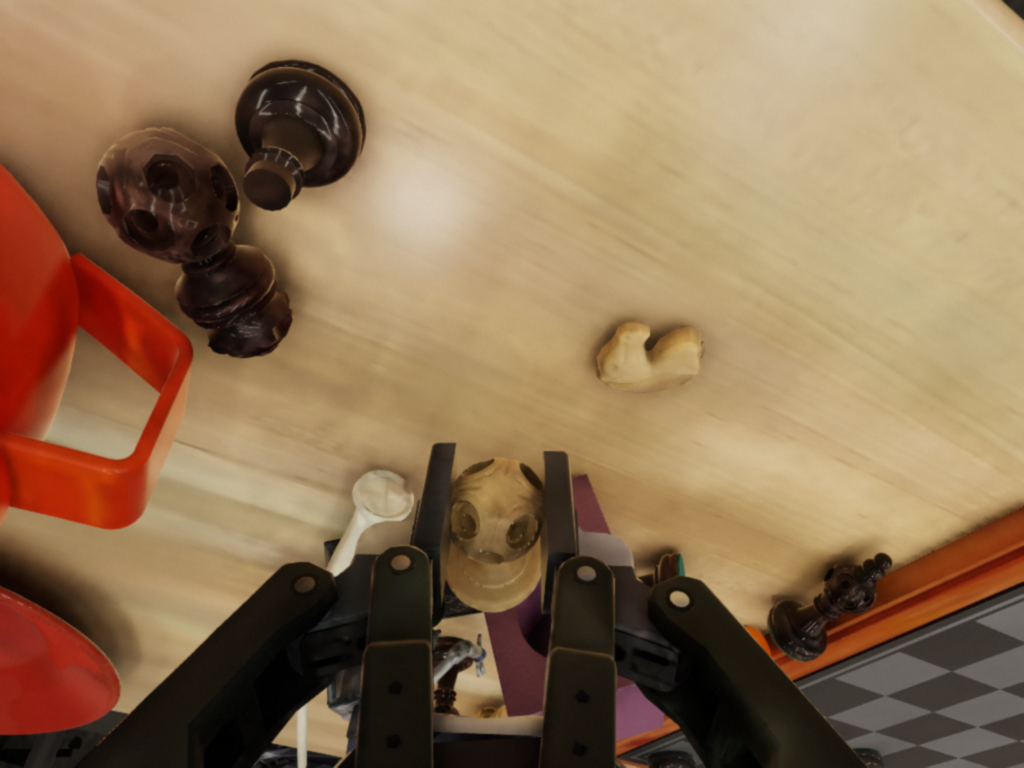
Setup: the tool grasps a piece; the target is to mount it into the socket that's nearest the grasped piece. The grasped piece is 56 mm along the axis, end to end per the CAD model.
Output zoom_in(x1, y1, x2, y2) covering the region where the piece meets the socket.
zoom_in(340, 358, 750, 768)
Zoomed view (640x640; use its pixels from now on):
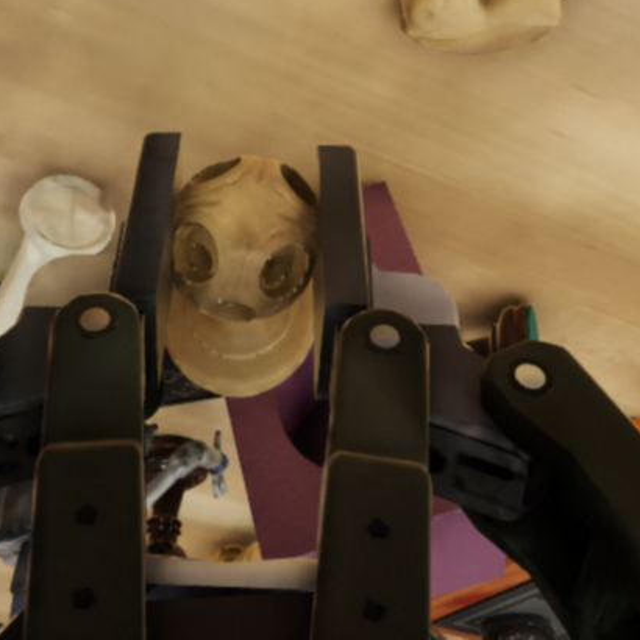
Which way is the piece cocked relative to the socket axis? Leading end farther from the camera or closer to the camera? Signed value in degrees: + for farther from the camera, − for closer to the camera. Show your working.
Leading end at [240, 319]
50 mm back along its center line: [248, 223]
If it were straight, that would be at [201, 163]
The difference has a component of 60.2 px closer to the camera
At about 4.9 px/mm, that's 60.2 / 4.9 = 12.3 mm
Its back end leans asin(12.3 / 50) = 14° that way, so its leading end points farther from the camera
Answer: 14
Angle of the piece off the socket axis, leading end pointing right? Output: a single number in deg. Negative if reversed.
-7
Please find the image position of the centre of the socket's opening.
[354, 396]
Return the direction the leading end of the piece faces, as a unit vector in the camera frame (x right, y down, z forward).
[-0.05, 0.52, 0.85]
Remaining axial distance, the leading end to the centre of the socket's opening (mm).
36.1 mm
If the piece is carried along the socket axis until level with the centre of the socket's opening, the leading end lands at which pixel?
[261, 404]
